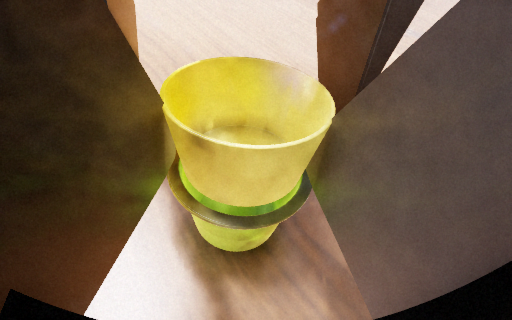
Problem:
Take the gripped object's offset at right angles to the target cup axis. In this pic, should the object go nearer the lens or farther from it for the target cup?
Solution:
Farther

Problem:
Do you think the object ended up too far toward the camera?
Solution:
Yes

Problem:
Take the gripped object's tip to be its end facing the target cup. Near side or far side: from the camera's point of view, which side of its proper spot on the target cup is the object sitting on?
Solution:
Near side

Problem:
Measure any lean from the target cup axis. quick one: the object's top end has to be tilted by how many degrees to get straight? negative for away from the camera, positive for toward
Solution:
+4°
